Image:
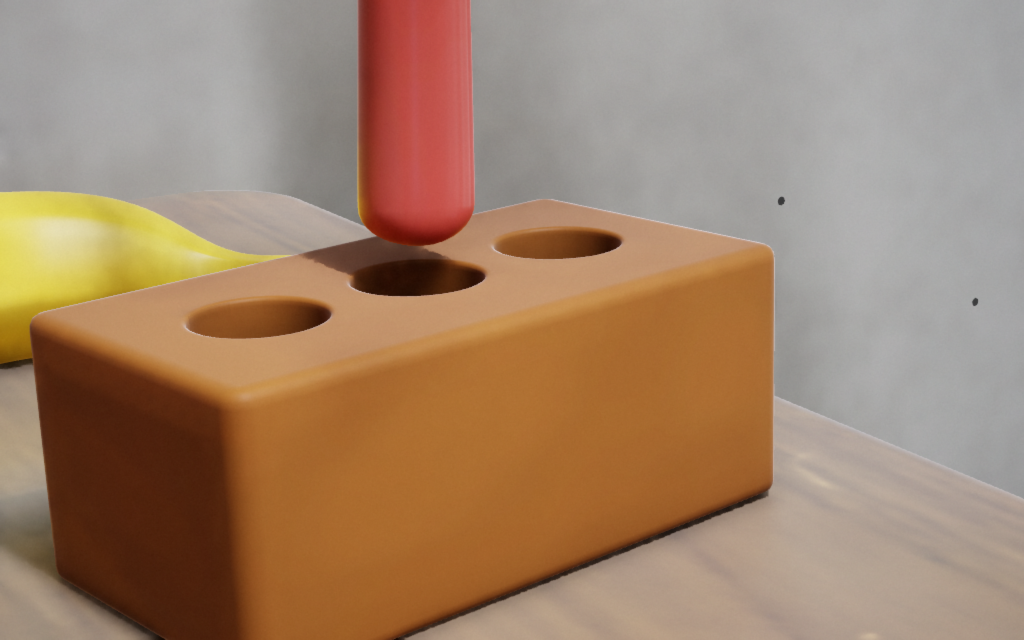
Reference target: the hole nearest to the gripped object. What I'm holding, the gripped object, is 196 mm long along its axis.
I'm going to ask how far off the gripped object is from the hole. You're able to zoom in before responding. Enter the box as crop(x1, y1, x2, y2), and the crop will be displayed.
crop(140, 0, 590, 450)
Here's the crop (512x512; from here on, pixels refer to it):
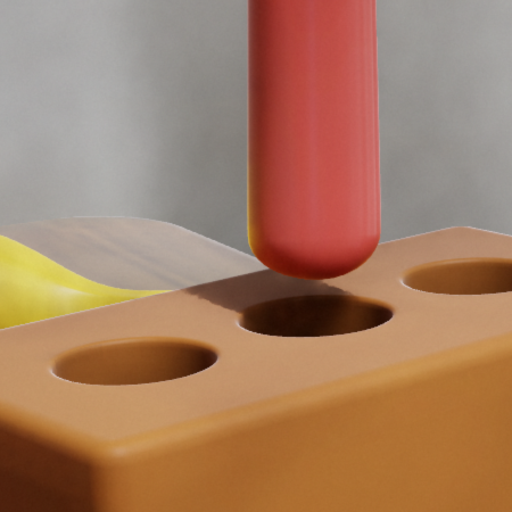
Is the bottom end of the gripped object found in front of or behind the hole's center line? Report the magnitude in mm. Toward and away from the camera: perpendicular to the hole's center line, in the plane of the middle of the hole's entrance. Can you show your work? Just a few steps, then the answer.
Bottom at (315, 278), hole at (315, 316)
Gap along the axis ≈ 4.3 mm
Pushed straight in, it lands at (316, 310)
Its miss has a component of 5.9 px away from the viewer
Scale that way ≈ 1.91 px/mm
Offset = 5.9 / 1.91 = 3.1 mm
Final answer: Behind, 3.1 mm
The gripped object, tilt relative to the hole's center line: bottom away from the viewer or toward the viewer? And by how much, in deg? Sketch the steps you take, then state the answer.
Bottom at (315, 278)
30 mm back along its center line: (305, 45)
If it were straight, that would be at (305, 46)
The difference has a component of 3.4 px away from the viewer
At about 1.02 px/mm, that's 3.4 / 1.02 = 3.3 mm
Its back end leans asin(3.3 / 30) = 6° that way, so its bottom points toward the viewer
Final answer: Toward, 6 deg
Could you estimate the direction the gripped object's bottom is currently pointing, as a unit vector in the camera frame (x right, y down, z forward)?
[0.03, 0.99, 0.16]
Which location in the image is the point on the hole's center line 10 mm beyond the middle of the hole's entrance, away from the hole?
(311, 240)
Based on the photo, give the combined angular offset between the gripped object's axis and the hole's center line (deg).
6 deg
